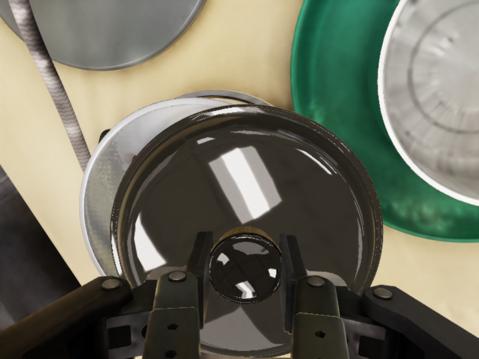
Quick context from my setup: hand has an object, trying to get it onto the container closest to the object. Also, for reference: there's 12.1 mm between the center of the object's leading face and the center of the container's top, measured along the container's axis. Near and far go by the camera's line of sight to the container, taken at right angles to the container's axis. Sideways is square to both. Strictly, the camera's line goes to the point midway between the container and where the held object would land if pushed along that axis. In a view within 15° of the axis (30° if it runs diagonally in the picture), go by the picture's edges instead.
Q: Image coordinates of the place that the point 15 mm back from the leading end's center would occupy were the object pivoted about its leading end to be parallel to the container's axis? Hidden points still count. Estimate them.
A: (240, 256)
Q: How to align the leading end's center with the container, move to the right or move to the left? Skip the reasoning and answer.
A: Left
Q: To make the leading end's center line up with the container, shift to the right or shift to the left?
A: Left
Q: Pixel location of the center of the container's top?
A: (196, 226)
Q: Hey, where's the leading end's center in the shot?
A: (245, 241)
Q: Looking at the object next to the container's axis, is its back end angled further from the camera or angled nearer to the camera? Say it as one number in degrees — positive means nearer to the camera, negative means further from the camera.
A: 4.4
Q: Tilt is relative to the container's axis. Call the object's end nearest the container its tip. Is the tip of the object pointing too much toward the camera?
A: No
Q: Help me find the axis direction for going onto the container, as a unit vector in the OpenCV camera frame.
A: [0.15, -0.26, 0.95]
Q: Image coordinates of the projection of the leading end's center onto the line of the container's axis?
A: (189, 236)
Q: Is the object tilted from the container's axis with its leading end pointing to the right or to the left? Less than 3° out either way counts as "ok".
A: Left
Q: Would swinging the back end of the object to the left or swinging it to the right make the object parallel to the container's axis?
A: Left
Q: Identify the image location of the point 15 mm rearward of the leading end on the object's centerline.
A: (245, 255)
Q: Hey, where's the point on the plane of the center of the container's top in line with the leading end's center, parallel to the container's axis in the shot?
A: (249, 230)
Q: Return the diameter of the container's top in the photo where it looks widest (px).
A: 254
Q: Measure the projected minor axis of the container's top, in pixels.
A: 231
